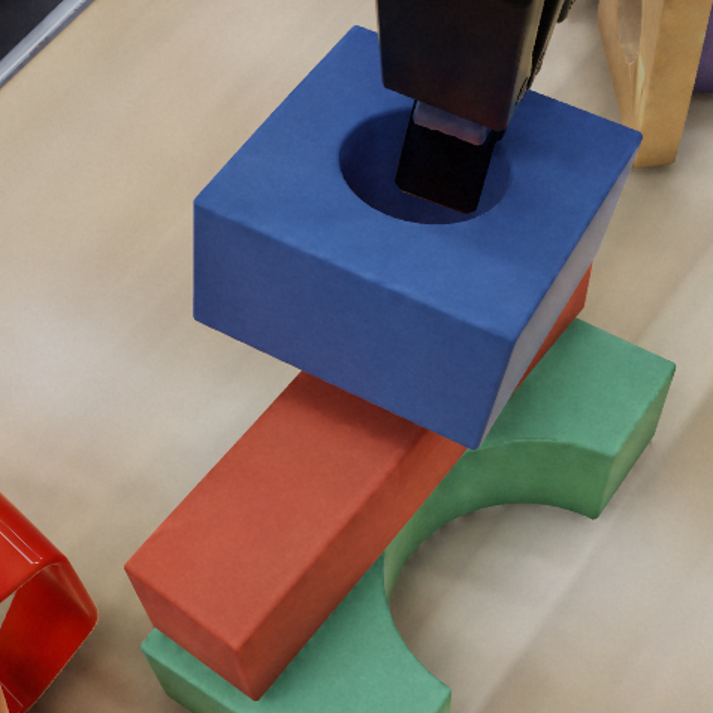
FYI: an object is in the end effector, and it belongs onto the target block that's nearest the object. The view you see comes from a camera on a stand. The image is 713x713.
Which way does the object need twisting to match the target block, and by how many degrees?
Clockwise, 9°
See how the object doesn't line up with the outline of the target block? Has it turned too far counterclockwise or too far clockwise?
counterclockwise
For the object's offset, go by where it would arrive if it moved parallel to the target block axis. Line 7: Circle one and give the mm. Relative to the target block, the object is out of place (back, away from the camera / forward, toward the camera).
Back, away from the camera, 20.5 mm
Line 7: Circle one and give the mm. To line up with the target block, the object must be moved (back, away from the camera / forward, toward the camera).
Forward, toward the camera, 20.5 mm
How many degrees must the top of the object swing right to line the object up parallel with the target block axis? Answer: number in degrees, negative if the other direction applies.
-10
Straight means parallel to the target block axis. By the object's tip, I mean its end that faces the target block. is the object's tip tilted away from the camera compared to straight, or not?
no
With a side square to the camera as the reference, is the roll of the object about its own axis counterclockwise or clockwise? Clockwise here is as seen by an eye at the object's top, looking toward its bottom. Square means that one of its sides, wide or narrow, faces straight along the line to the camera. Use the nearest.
Clockwise
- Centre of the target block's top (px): [374, 383]
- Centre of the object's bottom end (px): [400, 285]
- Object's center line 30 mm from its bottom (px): [421, 188]
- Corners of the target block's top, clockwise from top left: [485, 159], [606, 216], [240, 651], [120, 564]
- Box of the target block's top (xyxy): [120, 159, 606, 651]
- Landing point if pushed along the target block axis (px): [401, 314]
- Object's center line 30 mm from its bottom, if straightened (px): [398, 198]
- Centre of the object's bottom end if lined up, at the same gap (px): [372, 355]
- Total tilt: 12 degrees
